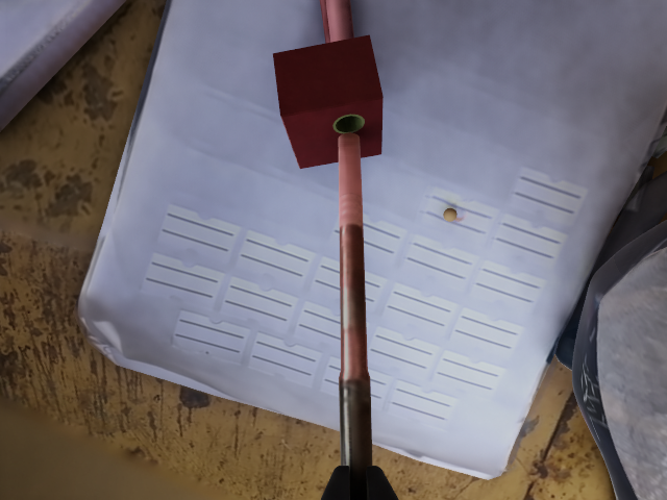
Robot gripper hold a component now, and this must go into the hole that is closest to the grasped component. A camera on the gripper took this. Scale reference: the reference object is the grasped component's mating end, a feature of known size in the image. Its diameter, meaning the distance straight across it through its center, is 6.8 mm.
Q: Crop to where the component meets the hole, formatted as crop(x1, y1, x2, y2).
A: crop(290, 90, 410, 210)
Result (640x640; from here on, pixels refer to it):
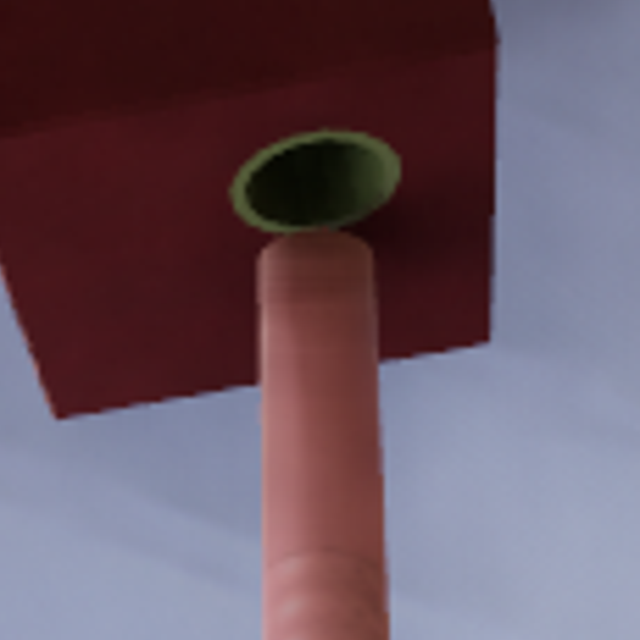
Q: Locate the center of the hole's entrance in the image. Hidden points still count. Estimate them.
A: (315, 184)
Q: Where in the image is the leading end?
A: (316, 248)
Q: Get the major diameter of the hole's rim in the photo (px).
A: 142 px
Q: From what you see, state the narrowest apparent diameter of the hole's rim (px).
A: 82 px
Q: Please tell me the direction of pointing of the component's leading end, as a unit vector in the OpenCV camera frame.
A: [-0.01, -0.94, 0.34]
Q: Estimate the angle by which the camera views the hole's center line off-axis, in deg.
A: 56°
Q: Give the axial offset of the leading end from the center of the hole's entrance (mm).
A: 1.3 mm
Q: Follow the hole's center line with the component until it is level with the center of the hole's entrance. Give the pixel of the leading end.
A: (313, 229)
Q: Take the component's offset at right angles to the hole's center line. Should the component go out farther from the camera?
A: No
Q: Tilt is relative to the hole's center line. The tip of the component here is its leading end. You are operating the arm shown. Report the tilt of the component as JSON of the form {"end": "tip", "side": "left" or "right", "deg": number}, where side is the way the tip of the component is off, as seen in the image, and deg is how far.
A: {"end": "tip", "side": "right", "deg": 8}
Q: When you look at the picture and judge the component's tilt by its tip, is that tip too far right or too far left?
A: The tip is too far right.
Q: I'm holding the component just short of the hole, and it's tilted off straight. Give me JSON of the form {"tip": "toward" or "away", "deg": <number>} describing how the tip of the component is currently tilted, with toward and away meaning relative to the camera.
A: {"tip": "away", "deg": 2}
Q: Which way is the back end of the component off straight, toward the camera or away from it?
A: Toward the camera, by 2°.
